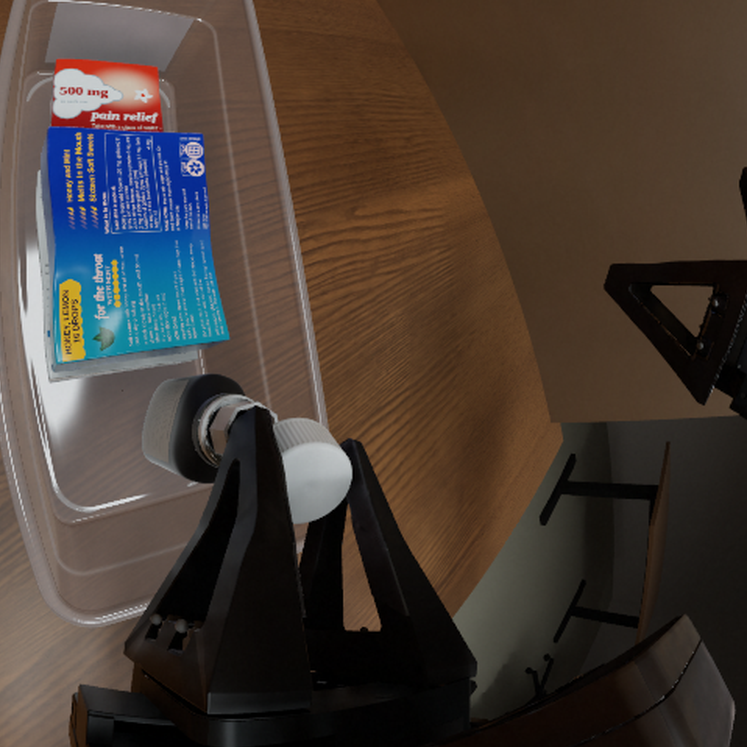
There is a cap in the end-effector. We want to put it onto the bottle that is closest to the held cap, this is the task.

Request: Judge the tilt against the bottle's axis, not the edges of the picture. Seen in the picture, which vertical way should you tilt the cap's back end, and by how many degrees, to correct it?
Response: Up, 26°
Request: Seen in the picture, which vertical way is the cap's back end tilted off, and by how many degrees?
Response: Down, 26°
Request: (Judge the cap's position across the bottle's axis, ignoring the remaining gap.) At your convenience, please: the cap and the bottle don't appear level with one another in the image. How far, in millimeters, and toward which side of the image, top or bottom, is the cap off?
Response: Toward the bottom, 6.1 mm
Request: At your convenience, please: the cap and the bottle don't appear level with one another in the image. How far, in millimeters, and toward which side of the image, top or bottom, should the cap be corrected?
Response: Toward the top, 6.1 mm
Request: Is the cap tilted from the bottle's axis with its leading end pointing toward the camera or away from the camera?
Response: Away
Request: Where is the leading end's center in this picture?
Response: (291, 459)
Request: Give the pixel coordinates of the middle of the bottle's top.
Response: (253, 435)
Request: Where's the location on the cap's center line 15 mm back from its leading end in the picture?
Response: (306, 485)
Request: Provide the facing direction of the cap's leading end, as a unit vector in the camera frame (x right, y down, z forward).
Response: [-0.32, -0.32, 0.89]
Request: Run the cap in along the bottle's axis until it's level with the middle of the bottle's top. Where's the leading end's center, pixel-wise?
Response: (254, 452)
